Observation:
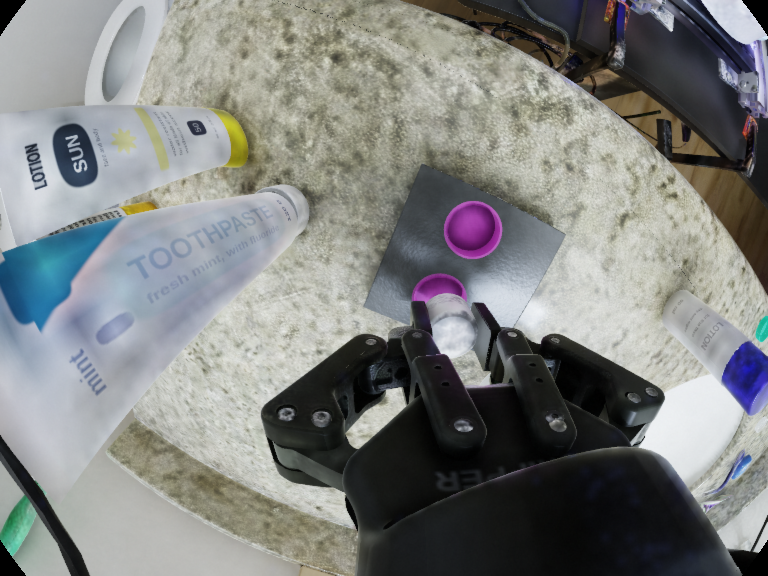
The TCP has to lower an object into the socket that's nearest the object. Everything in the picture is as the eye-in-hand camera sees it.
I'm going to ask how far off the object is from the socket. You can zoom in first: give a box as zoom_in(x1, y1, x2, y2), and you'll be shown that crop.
zoom_in(380, 240, 480, 340)
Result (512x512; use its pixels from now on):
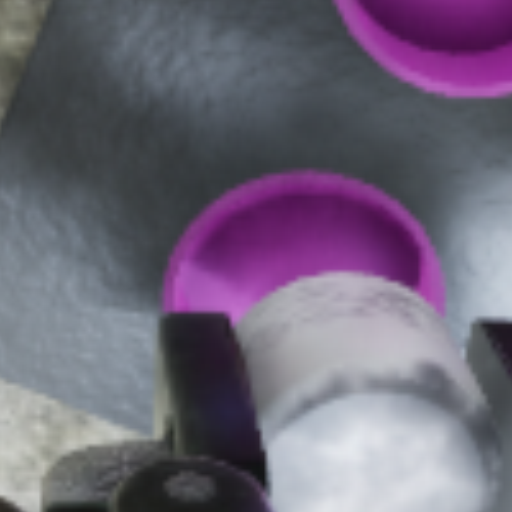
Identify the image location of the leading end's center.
(335, 393)
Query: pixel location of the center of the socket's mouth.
(304, 305)
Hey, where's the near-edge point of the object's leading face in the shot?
(325, 274)
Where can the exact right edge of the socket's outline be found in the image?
(433, 292)
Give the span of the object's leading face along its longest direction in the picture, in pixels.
260
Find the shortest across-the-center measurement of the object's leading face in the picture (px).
227
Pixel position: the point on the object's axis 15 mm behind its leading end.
(358, 460)
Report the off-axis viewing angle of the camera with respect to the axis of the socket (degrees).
24
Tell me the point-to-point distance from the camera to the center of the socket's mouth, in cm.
19.1 cm
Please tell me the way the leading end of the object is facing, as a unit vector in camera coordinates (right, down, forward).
[0.02, -0.37, 0.93]
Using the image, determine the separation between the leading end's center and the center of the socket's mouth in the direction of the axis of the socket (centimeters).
1.6
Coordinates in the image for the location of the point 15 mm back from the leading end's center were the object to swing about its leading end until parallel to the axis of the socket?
(342, 461)
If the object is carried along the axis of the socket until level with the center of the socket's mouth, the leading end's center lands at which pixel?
(329, 329)
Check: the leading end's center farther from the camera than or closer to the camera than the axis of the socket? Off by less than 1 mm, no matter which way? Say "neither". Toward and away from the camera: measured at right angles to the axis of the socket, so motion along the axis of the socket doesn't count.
Farther
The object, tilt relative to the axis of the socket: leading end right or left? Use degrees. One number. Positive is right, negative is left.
-6
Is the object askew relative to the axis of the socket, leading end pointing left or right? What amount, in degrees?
6° left
